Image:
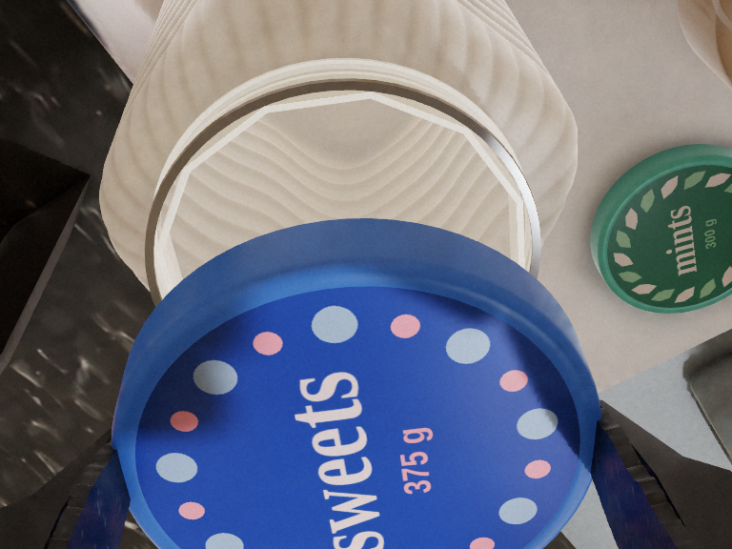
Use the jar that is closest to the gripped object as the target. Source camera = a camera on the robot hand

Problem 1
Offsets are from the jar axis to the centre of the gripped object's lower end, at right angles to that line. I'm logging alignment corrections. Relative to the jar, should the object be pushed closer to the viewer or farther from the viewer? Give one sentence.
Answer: It should be pushed closer to the viewer.
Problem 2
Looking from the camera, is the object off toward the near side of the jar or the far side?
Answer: Far side
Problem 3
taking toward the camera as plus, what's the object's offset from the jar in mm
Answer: -12 mm
